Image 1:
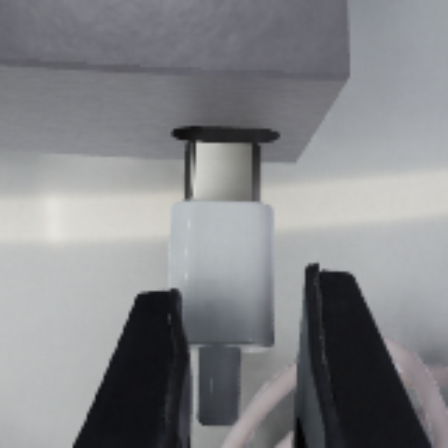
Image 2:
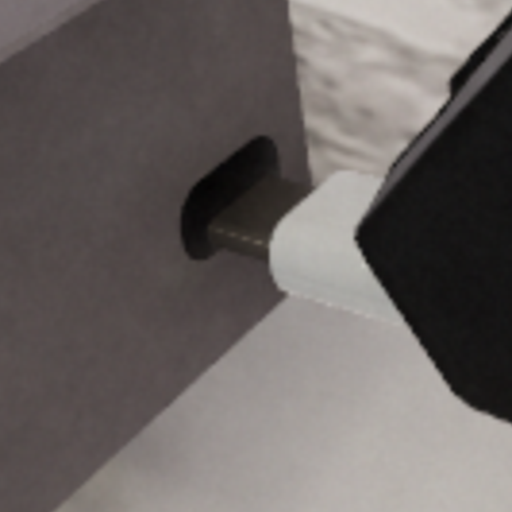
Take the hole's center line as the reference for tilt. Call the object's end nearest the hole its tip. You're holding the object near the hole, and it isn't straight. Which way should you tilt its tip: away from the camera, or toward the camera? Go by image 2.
toward
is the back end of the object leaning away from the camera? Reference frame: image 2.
no
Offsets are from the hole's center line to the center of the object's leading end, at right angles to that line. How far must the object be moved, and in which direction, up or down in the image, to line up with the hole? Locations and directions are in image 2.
0.7 mm up
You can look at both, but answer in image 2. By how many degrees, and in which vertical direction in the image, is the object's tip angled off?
4° down
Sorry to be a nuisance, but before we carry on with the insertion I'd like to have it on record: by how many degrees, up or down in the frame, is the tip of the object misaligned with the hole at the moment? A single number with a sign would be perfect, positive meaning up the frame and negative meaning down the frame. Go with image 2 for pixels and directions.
-4°
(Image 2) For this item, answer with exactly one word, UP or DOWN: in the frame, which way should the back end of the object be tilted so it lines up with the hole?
DOWN
